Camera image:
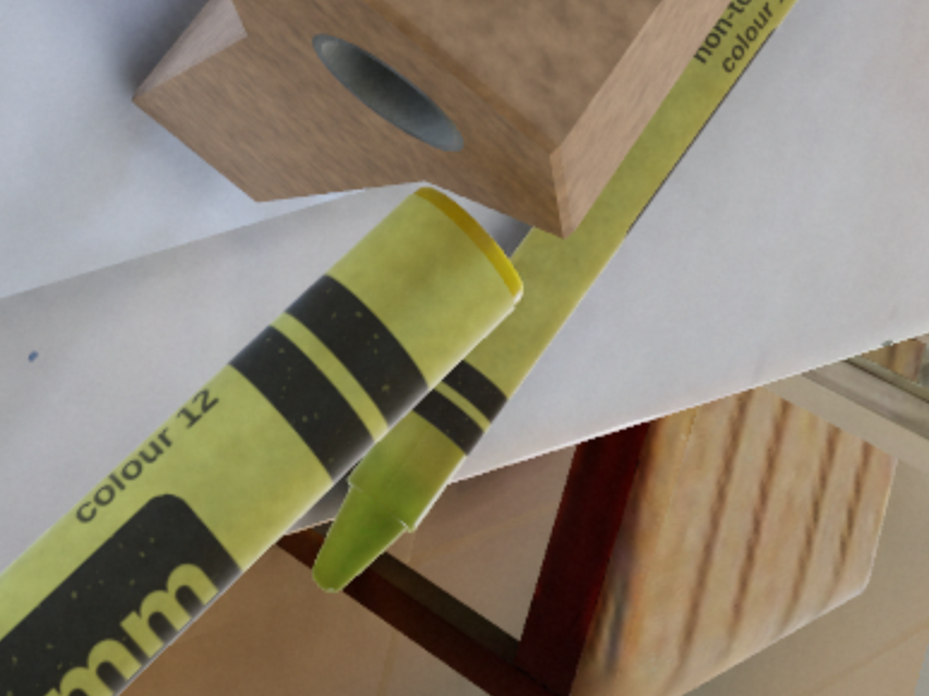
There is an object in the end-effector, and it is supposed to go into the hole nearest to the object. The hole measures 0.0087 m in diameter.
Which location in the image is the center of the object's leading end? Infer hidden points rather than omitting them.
[473, 239]
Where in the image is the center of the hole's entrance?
[387, 93]
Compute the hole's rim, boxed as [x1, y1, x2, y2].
[322, 41, 453, 144]
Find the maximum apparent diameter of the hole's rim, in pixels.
163
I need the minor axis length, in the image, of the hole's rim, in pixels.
40
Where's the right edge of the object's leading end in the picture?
[526, 296]
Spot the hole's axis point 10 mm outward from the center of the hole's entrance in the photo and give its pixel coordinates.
[275, 244]
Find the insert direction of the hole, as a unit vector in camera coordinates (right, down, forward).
[0.57, -0.74, 0.36]
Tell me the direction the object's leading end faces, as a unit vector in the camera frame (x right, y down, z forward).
[0.72, -0.61, 0.34]
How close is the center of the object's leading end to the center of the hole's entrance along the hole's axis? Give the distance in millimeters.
3.6 mm
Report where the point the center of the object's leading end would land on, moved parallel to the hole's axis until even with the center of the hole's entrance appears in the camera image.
[512, 184]
